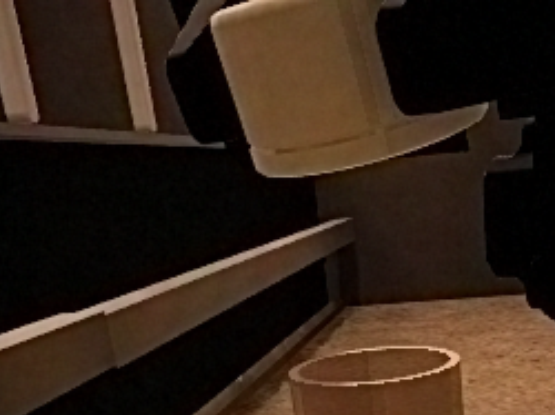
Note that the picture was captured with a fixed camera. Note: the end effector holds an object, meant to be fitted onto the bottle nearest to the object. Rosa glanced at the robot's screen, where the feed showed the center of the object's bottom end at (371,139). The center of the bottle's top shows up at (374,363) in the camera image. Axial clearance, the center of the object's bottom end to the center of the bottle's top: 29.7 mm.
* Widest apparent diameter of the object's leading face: 240 px
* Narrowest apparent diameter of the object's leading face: 42 px
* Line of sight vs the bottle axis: 79 degrees
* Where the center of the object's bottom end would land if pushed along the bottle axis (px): (393,357)
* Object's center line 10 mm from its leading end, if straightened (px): (363,56)
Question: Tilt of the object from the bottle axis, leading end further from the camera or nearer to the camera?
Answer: Further
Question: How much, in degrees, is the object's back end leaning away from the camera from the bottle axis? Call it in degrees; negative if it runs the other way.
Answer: -11
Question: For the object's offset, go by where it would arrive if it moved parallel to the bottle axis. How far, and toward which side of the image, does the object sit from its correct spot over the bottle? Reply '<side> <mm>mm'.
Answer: right 2.8mm
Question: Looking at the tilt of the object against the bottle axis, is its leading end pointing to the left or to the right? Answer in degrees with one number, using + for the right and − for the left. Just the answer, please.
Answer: 9
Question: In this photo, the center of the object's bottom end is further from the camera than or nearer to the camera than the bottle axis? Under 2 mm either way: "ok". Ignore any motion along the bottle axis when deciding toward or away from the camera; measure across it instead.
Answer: Further
